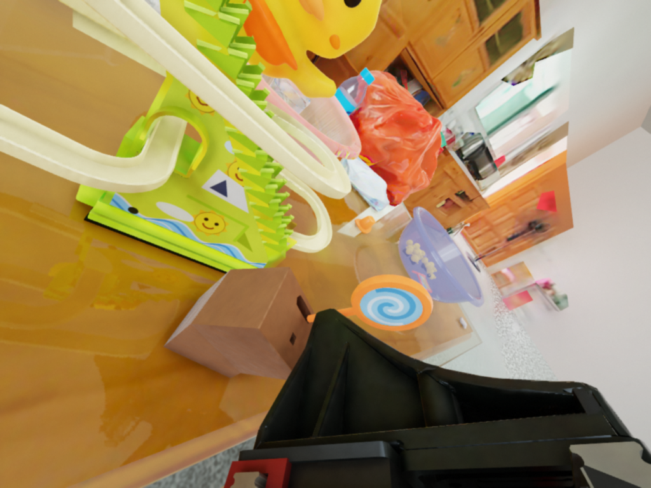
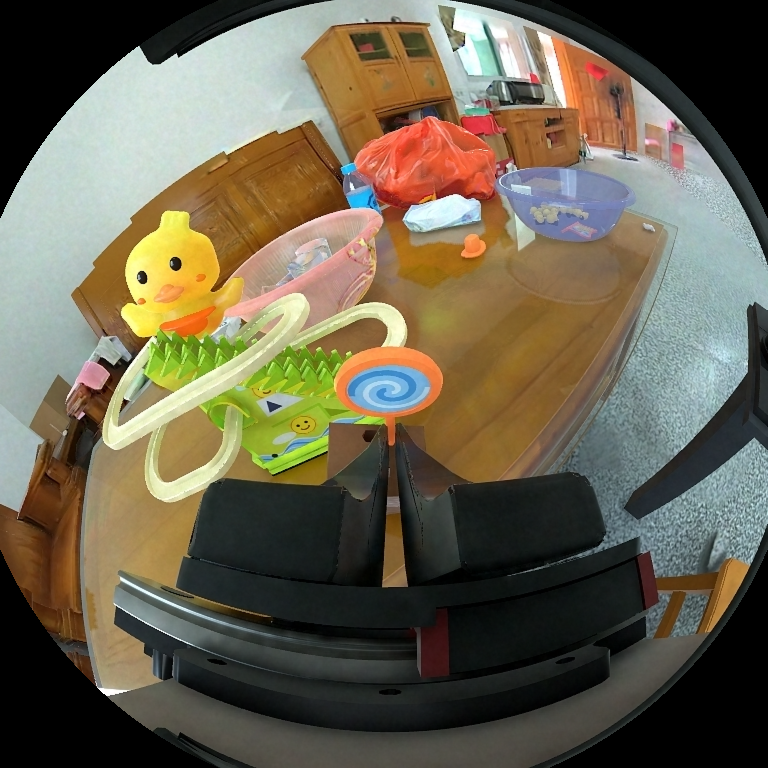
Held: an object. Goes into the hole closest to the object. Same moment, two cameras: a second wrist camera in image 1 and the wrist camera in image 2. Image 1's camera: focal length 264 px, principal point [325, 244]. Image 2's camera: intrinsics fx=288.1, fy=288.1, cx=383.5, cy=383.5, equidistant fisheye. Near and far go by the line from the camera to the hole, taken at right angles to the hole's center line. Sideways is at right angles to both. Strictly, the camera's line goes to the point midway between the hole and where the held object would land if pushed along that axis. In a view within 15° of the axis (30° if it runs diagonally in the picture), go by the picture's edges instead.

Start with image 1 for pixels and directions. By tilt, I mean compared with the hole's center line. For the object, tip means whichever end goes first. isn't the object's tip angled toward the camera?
no

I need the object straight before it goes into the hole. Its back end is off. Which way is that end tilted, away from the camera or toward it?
Toward the camera.

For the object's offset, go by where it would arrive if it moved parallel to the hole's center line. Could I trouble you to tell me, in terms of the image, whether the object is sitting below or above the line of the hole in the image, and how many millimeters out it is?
Below, 6 mm

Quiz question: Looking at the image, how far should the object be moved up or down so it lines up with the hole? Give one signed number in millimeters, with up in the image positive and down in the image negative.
+6 mm

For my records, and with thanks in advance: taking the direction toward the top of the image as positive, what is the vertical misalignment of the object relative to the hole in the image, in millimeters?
-6 mm

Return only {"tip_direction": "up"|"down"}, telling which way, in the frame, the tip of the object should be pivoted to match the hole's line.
{"tip_direction": "up"}

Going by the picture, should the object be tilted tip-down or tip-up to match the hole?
tip-up
